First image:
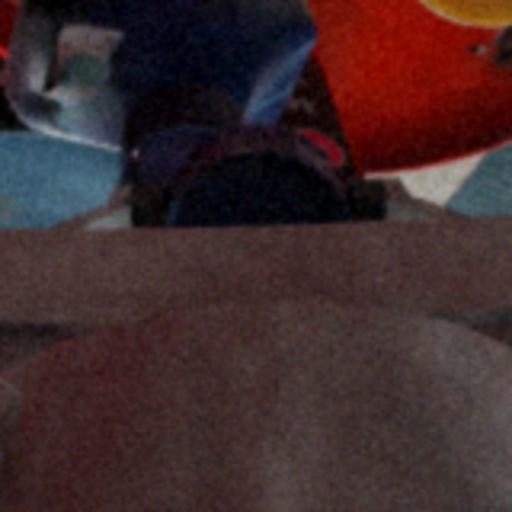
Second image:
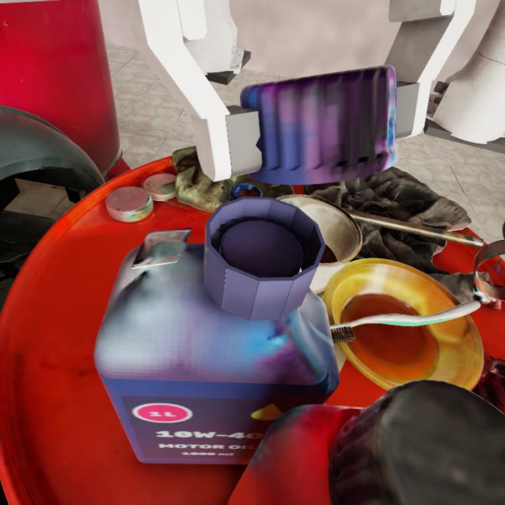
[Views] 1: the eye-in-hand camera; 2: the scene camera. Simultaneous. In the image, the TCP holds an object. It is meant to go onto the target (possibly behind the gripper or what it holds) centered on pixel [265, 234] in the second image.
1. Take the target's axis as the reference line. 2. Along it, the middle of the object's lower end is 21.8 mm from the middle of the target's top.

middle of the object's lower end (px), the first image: x=258, y=209
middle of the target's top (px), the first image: x=188, y=181
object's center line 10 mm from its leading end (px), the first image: x=258, y=221
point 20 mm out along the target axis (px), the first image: x=191, y=228
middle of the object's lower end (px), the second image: x=318, y=163
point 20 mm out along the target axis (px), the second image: x=276, y=187
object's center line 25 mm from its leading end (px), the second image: x=314, y=80
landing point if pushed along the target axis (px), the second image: x=302, y=213
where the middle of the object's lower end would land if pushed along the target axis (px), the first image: x=249, y=159

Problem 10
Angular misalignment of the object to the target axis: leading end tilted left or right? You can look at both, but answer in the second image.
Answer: right

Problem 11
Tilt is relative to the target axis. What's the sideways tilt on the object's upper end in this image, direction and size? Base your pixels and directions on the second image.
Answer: Left, 19°

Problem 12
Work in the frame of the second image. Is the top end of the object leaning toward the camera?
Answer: No

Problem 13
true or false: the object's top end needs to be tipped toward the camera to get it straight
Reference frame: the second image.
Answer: true

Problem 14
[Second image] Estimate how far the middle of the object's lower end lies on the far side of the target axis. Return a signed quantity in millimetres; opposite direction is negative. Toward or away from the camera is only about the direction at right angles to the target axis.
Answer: +17

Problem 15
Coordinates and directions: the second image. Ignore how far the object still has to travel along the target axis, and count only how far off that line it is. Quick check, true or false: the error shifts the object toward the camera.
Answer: False

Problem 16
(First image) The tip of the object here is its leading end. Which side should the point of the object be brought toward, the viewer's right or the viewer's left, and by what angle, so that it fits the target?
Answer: The viewer's left, 4°

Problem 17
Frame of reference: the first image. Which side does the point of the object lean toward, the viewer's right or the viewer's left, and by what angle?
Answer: The viewer's right, 4°

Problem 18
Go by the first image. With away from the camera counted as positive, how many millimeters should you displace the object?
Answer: 6 mm
